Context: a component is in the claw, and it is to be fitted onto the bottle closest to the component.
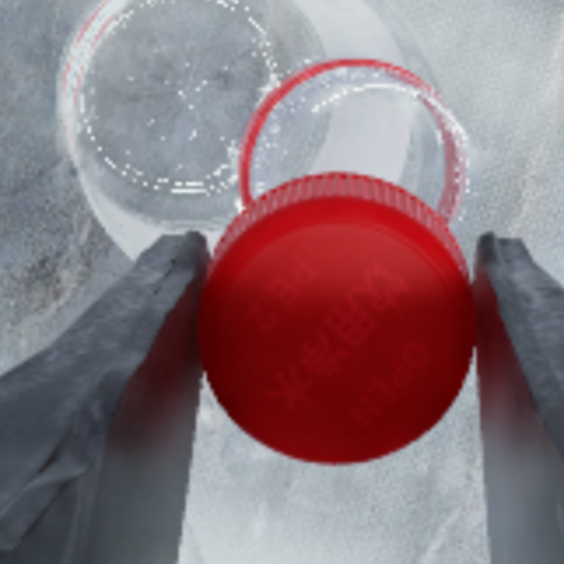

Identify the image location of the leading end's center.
(337, 303)

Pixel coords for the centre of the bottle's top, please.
(379, 185)

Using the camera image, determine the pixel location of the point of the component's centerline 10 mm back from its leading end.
(336, 333)

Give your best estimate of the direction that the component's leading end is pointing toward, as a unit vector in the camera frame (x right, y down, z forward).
[-0.04, -0.15, 0.99]

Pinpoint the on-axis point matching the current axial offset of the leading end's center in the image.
(407, 198)

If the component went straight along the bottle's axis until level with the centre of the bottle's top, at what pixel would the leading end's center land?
(314, 283)

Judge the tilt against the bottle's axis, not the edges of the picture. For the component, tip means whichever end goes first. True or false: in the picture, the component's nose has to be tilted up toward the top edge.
False

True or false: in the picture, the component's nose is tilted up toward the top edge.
True

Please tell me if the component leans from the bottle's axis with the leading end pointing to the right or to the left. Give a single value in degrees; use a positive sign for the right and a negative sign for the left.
14

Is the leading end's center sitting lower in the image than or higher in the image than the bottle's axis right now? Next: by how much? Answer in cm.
1.09 cm lower

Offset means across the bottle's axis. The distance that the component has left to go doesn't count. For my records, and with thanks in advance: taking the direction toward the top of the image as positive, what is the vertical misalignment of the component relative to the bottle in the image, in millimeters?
-10.9 mm

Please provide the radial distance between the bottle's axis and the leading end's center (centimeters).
1.34
